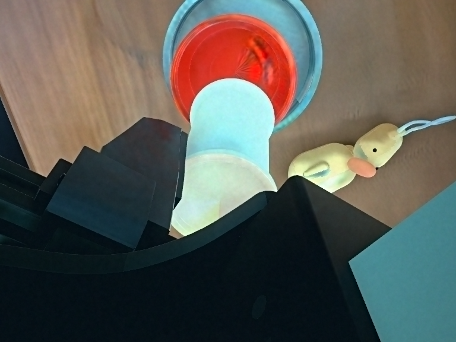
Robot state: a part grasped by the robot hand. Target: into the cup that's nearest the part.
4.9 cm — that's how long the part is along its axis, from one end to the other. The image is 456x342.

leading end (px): (232, 118)
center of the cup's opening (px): (233, 82)
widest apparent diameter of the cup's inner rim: 117 px
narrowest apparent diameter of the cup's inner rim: 114 px
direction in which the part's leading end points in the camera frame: [0.07, -0.55, 0.83]
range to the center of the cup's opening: 15.4 cm

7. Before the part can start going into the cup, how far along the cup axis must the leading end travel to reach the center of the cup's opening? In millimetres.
Hard to tell from nearly end-on: roughly 5 to 21 mm. A side view would help.
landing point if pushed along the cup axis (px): (233, 108)

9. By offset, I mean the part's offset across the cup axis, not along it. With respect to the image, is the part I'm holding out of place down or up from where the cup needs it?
down

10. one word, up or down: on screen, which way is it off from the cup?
down

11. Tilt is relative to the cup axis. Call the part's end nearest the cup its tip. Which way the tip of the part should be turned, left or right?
It should be turned to the left.

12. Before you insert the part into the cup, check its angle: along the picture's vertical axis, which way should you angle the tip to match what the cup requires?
Down

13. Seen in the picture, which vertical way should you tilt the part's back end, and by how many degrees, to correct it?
Up, 11°
